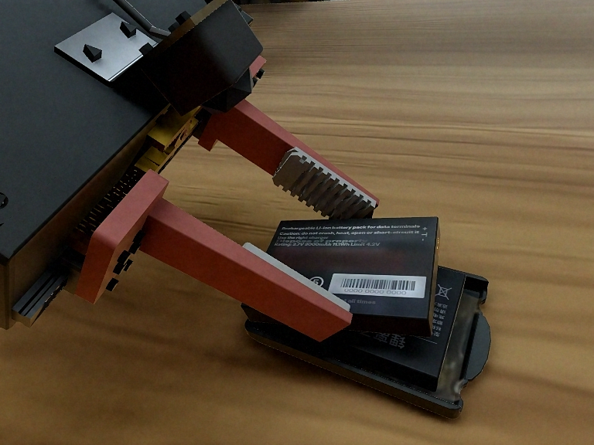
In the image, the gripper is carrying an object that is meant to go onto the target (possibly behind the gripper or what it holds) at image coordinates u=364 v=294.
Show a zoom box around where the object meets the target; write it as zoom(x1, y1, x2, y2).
zoom(160, 75, 530, 445)
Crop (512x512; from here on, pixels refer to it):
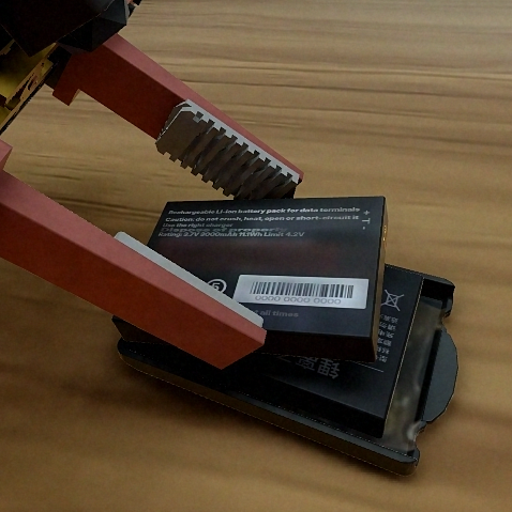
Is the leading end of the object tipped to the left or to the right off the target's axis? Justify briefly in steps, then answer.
Leading end at [257, 280]
10 mm back along its center line: [249, 257]
If it were straight, that would be at [256, 257]
The difference has a component of 6.4 px to the left
At about 3.62 px/mm, that's 6.4 / 3.62 = 1.8 mm
Its back end leans asin(1.8 / 10) = 10° that way, so its leading end points to the right
=> Right
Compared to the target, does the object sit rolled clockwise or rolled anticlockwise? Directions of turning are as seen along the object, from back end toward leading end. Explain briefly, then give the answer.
Across its leading end, its midline runs from [152, 277] to [383, 285]
Matched to the target, that would run from [159, 263] to [379, 301]
So it's rolled about 9° anticlockwise
=> Anticlockwise
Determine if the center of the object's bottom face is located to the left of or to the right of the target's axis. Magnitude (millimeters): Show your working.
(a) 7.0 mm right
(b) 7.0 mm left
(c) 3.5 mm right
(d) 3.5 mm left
Leading end at [257, 280], target at [283, 303]
Gap along the axis ≈ 6.4 mm
Pushed straight on, it lands at [258, 294]
Its miss has a component of 24.0 px to the left
Scale that way ≈ 3.44 px/mm
Offset = 24.0 / 3.44 = 7.0 mm
=> b
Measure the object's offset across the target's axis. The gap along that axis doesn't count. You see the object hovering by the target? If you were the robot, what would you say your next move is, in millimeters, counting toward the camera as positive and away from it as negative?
+3.4 mm
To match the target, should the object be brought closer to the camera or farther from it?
Closer
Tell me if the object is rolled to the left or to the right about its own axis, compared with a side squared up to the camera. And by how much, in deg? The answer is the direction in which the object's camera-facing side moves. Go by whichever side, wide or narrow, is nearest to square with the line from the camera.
Left, 27 degrees
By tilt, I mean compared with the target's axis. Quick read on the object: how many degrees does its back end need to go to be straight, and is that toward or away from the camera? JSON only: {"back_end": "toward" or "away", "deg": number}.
{"back_end": "toward", "deg": 2}
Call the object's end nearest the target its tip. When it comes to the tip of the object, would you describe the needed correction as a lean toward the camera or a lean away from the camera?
Away
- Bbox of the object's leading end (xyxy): [123, 220, 388, 364]
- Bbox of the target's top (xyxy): [138, 219, 425, 422]
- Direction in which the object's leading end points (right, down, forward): [0.30, 0.74, 0.61]
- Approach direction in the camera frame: [0.13, 0.73, 0.67]
